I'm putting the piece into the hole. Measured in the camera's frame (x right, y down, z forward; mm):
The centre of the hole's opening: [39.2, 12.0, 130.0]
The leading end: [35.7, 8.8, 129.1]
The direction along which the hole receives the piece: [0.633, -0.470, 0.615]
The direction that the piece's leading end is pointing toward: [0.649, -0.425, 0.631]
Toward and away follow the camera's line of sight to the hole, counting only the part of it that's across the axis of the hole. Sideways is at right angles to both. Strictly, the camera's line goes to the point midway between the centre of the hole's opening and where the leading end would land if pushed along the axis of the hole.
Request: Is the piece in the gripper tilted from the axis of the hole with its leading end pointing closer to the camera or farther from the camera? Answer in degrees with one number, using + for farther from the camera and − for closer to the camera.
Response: 2

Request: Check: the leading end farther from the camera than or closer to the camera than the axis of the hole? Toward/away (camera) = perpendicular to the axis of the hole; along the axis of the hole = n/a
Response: closer

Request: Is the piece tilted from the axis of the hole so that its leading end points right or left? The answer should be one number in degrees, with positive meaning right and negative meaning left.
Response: 2

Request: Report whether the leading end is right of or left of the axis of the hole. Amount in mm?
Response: left, 4 mm
